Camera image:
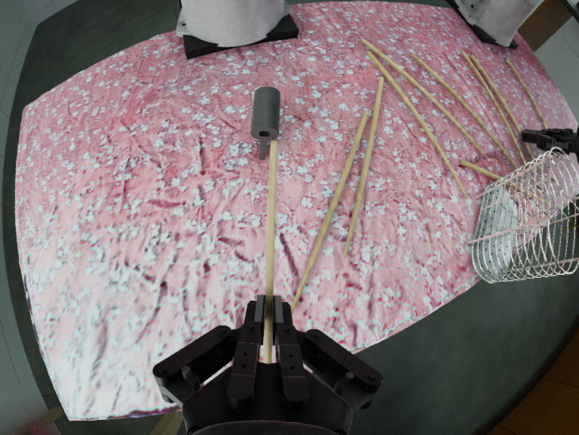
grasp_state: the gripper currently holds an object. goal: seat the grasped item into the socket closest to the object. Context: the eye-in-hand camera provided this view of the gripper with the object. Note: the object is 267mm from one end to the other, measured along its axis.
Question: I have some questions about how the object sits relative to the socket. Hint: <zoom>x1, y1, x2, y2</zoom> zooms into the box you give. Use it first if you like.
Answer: <zoom>210, 110, 310, 210</zoom>
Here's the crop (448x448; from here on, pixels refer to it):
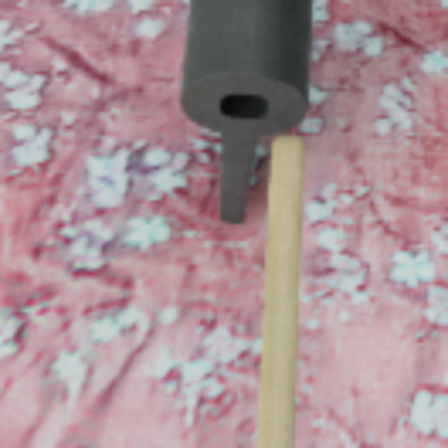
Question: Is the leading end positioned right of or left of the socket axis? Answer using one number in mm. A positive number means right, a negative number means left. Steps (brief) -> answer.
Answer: Leading end at (288, 138), socket at (244, 106)
Gap along the axis ≈ 8.4 mm
Pushed straight in, it lands at (290, 103)
Its miss has a component of 46.2 px right
Scale that way ≈ 4.79 px/mm
Offset = 46.2 / 4.79 = 9.6 mm
Answer: 9.6
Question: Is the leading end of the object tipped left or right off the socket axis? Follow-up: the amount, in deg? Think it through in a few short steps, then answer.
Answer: Leading end at (288, 138)
50 mm back along its center line: (278, 369)
If it were straight, that would be at (279, 369)
The difference has a component of 0.5 px left
At about 5.23 px/mm, that's 0.5 / 5.23 = 0.1 mm
Its rear end leans asin(0.1 / 50) = 0° that way
Answer: 0 deg
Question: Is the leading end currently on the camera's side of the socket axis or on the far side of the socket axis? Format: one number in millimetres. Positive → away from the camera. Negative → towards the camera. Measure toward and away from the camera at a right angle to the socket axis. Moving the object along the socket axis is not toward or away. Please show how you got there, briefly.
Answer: Leading end at (288, 138), socket at (244, 106)
Gap along the axis ≈ 8.4 mm
Pushed straight in, it lands at (290, 103)
Its miss has a component of 5.8 px towards the camera
Scale that way ≈ 2.36 px/mm
Offset = 5.8 / 2.36 = 2.5 mm
Answer: -2.5
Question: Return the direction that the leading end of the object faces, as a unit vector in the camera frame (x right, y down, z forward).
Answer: [0.02, -0.98, 0.21]
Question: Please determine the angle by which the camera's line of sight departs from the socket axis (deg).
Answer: 60
